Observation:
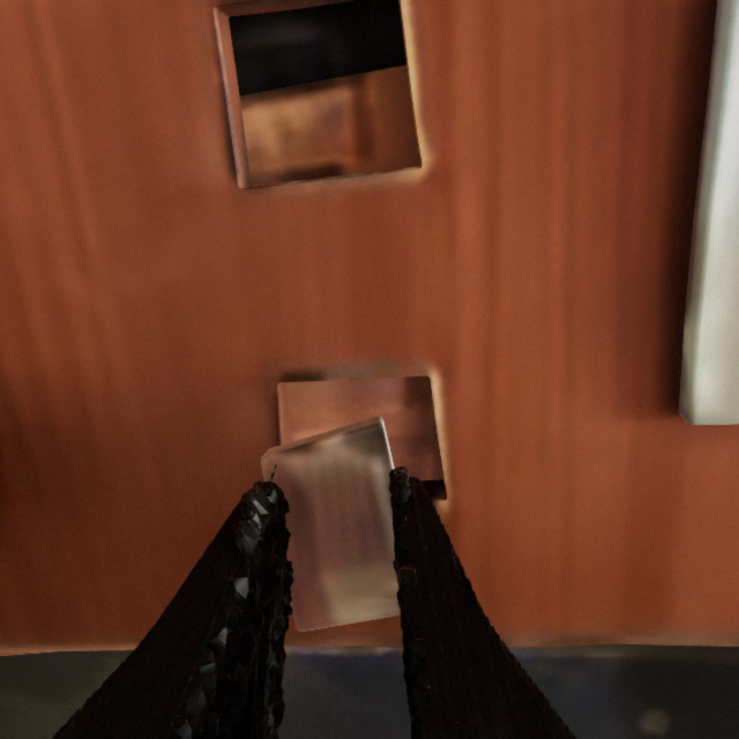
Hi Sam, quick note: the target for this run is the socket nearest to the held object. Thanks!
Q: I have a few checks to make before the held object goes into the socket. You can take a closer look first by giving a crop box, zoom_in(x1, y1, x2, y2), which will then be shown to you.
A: zoom_in(180, 300, 530, 650)
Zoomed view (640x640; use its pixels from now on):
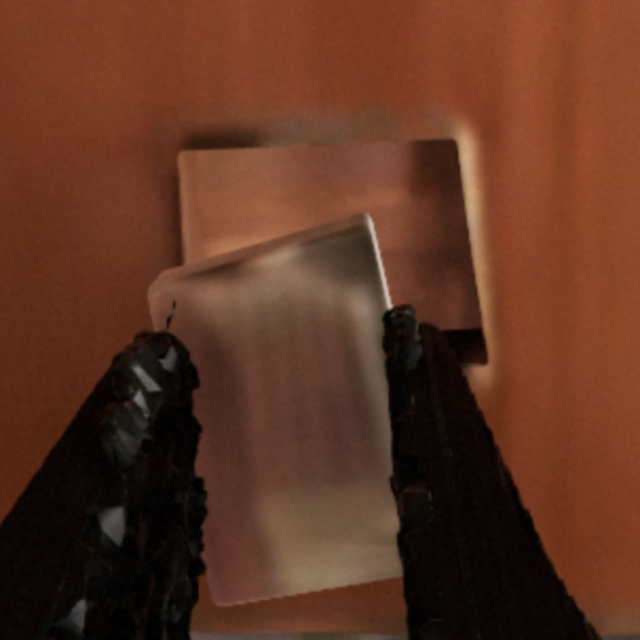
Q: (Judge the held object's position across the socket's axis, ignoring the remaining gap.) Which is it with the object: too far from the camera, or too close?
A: Too far from the camera, 1 mm.
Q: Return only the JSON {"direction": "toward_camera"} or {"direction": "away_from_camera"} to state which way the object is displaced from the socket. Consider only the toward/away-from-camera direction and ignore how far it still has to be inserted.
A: {"direction": "away_from_camera"}
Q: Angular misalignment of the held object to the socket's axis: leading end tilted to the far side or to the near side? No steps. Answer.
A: Far side
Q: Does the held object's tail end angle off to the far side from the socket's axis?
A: No
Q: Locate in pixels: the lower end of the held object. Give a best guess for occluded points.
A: [295, 400]
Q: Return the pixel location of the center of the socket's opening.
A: [323, 261]
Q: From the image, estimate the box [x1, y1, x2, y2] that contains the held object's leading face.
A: [142, 210, 445, 580]
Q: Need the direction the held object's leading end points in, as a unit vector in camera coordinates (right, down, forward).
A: [0.04, -0.13, 0.99]
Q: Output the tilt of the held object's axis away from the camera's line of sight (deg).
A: 21.5 degrees
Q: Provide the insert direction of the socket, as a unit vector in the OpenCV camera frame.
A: [0.07, -0.34, 0.94]
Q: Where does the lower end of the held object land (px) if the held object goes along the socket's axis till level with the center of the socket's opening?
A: [322, 267]
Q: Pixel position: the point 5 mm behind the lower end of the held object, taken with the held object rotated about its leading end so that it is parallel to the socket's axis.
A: [289, 430]
